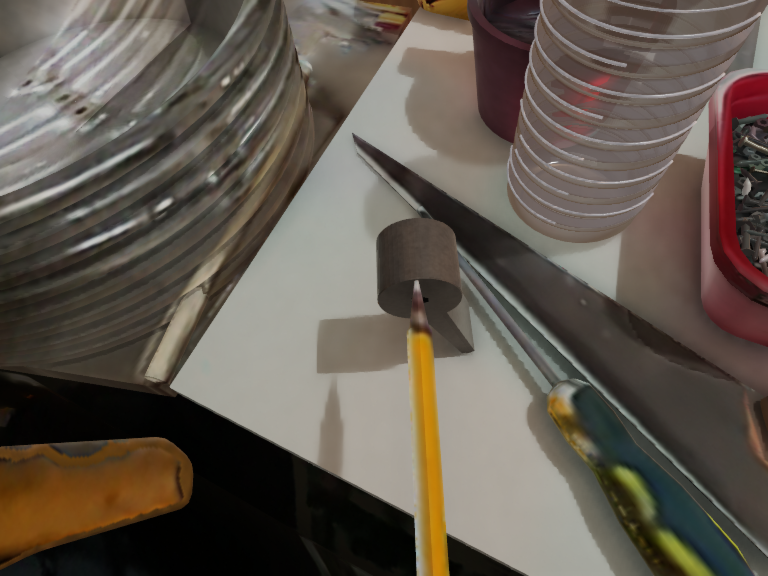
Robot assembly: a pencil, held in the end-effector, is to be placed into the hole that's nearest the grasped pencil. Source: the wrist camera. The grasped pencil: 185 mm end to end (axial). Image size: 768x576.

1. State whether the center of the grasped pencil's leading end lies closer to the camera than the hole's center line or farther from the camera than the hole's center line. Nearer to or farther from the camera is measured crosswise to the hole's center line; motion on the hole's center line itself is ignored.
Closer
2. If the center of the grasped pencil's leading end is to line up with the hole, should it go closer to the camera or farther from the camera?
Farther
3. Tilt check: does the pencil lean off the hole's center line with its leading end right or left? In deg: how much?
1° right
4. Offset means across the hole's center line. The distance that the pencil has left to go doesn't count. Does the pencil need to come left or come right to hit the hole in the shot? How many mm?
Right, 0.9 mm
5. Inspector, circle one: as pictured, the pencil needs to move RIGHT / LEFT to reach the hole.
Right
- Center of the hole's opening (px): (419,300)
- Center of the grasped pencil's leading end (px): (416,281)
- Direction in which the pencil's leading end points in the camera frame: [-0.02, -0.87, 0.50]
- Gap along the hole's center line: 1.8 mm
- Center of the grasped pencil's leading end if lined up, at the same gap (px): (420,303)
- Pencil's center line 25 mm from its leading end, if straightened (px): (420,335)
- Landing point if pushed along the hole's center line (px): (416,277)
